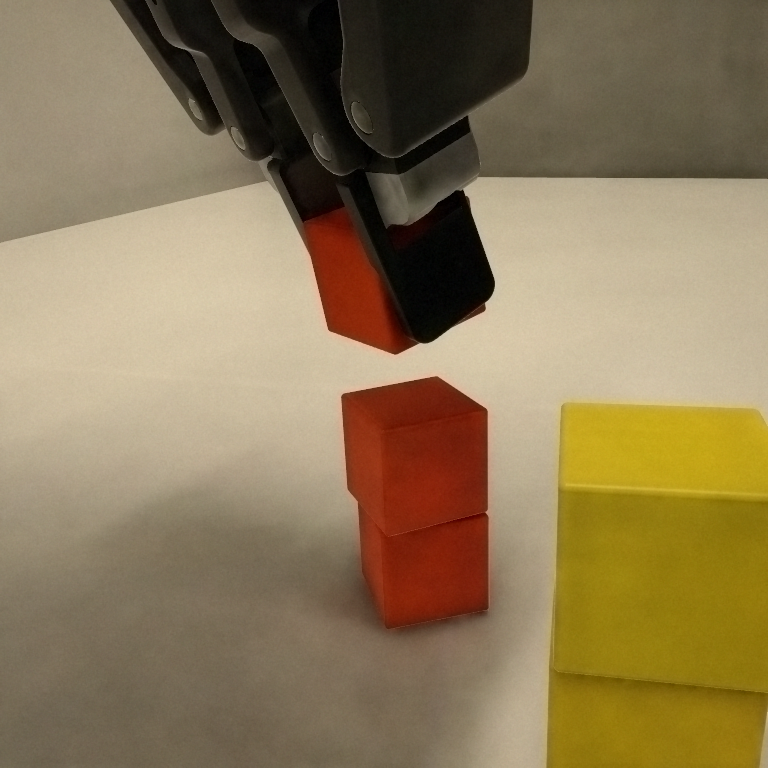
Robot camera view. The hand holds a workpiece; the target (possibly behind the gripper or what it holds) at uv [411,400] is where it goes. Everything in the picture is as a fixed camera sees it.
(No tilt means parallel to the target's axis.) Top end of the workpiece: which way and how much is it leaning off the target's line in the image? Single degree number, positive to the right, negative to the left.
-8.4°
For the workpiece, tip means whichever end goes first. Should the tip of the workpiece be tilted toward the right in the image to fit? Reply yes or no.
no
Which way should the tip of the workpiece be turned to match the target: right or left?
Left
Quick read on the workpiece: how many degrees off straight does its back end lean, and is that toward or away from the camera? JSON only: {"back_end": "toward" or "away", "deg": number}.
{"back_end": "toward", "deg": 5.7}
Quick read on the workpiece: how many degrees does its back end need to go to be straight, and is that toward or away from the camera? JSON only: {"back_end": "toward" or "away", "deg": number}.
{"back_end": "away", "deg": 5.7}
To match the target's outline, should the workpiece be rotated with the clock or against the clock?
with
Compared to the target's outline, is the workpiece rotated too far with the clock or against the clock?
against
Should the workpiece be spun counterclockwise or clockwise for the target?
Clockwise
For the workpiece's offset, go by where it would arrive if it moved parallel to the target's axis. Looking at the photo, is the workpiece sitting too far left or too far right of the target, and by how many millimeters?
Too far left, 1 mm
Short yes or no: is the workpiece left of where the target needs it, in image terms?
Yes
